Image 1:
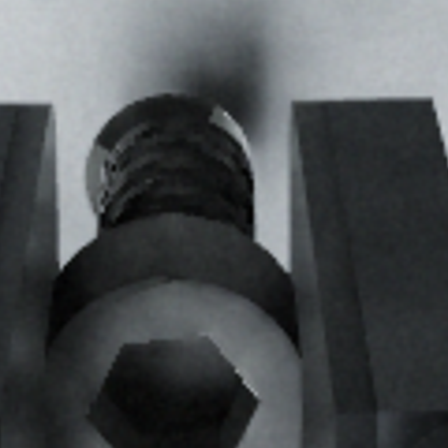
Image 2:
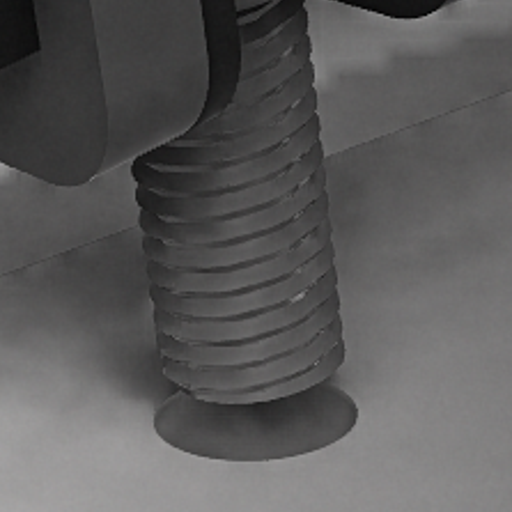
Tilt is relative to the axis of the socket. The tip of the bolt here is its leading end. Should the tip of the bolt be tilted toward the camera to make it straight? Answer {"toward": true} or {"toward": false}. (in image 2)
{"toward": true}
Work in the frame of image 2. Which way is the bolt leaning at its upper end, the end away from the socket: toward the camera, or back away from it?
Toward the camera
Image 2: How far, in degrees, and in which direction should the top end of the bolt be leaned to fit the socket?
6° to the right
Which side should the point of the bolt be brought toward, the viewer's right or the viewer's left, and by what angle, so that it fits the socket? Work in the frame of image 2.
The viewer's left, 6°
